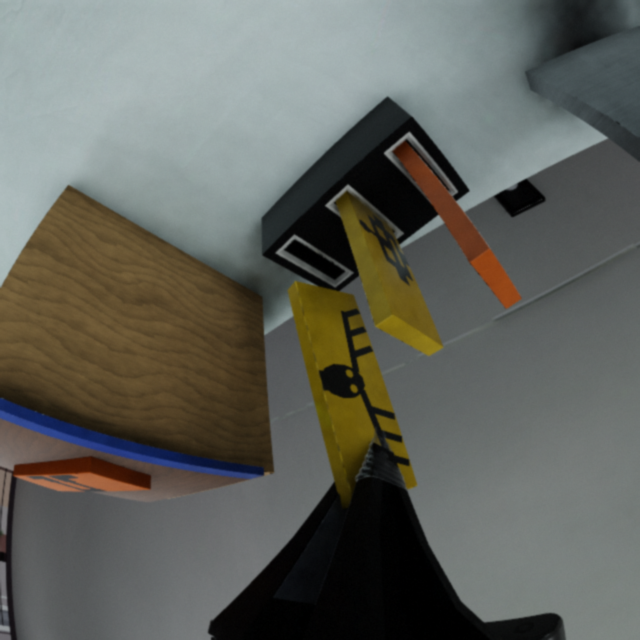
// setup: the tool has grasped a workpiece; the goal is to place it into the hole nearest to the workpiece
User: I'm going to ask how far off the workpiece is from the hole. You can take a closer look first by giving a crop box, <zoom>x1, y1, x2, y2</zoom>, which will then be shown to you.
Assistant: <zoom>140, 210, 430, 500</zoom>
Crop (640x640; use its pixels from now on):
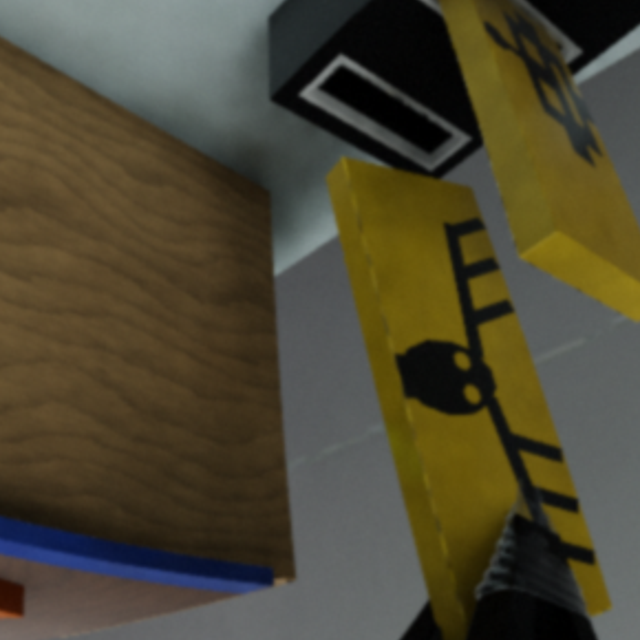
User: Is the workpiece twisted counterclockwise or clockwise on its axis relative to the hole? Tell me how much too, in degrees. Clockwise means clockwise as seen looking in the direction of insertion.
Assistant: Counterclockwise, 10°
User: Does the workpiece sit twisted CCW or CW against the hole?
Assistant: It sits twisted 10° CCW.
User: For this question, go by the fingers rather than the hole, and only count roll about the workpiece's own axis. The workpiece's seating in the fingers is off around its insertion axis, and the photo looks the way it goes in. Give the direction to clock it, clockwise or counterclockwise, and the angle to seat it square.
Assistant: clockwise, 6°
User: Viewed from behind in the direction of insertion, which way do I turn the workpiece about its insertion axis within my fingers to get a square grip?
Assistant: Clockwise
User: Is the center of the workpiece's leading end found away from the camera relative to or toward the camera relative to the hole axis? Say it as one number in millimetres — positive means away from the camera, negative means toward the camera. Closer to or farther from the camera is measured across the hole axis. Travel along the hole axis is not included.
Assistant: 0
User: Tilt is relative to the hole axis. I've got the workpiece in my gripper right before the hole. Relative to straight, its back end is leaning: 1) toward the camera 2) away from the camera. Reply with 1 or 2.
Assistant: 2
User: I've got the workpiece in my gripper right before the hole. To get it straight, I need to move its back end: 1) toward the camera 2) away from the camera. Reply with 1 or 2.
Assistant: 1
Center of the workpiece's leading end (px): [402, 181]
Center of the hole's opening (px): [389, 117]
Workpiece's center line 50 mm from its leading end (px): [469, 406]
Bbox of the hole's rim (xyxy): [310, 63, 462, 164]
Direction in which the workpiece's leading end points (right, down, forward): [-0.24, -0.83, 0.50]
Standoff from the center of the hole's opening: 20 mm
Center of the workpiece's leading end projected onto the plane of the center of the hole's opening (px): [389, 117]
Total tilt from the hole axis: 8°
